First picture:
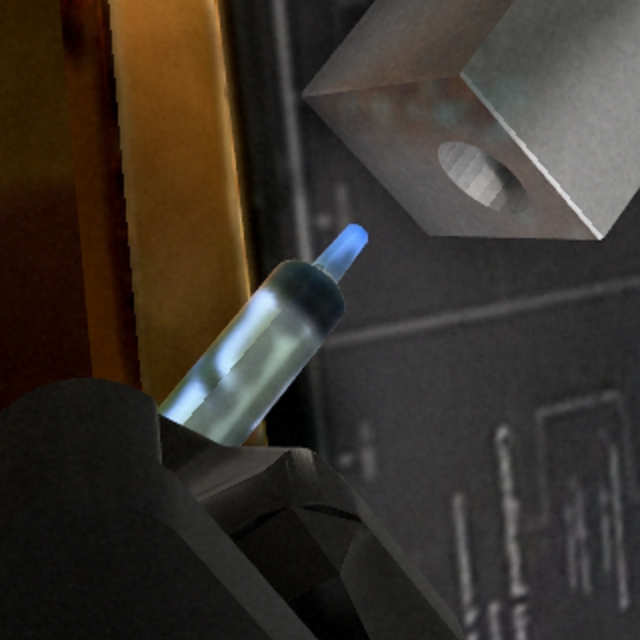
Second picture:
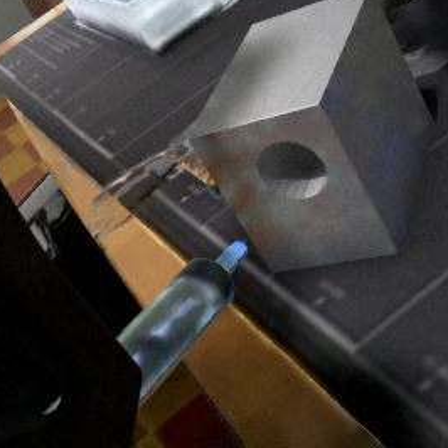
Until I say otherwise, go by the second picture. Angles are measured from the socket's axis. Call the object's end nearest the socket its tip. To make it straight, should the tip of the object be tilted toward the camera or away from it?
The tip should be tilted 2.8° toward the camera.
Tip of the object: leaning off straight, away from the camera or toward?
Away
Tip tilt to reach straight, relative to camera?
2.8° toward the camera.
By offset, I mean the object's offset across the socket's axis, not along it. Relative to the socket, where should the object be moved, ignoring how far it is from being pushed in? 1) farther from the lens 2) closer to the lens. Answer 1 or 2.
2
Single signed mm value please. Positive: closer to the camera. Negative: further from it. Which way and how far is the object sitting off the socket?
-8.9
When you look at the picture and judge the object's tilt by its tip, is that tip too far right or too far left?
The tip is too far right.
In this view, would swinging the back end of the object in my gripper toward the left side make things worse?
Yes
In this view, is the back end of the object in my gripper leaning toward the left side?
Yes
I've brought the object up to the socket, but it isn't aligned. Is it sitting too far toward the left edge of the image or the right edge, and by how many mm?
The left edge, 3.2 mm
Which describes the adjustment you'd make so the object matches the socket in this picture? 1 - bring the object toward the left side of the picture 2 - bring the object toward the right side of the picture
2
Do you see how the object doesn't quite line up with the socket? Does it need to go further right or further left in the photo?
It needs to go further right.
